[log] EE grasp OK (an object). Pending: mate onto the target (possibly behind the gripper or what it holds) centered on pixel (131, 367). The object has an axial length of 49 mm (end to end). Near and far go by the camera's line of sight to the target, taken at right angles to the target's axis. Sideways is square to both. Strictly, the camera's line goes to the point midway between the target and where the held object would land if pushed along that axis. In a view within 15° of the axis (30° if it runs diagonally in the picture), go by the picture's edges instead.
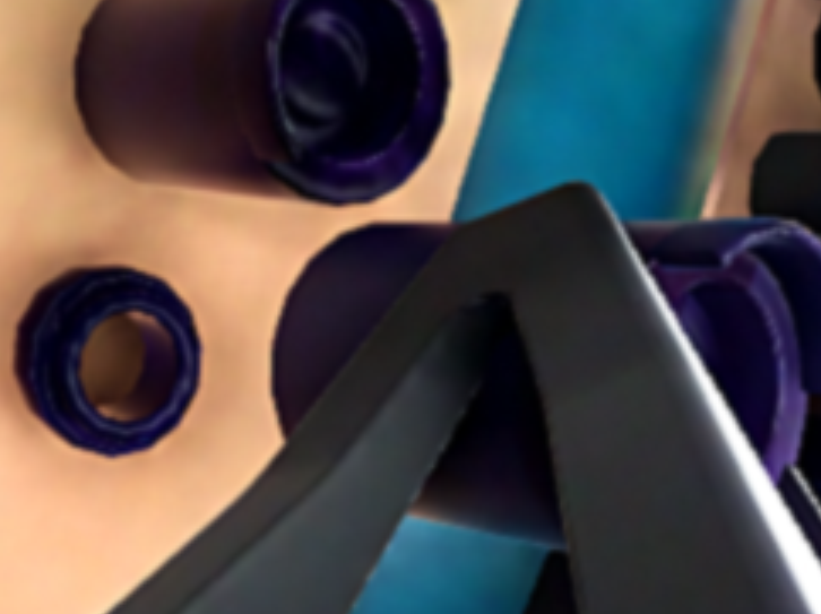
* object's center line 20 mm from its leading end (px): (518, 379)
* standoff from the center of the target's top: 41.0 mm

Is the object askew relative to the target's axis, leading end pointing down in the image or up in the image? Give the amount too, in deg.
4° down

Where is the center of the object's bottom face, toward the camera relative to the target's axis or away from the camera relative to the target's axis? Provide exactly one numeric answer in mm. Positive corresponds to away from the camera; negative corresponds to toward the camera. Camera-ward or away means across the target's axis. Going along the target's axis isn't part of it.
7.2

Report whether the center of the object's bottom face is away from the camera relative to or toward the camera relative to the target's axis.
away

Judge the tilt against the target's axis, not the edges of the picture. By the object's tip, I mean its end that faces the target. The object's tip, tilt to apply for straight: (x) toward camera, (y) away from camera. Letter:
y
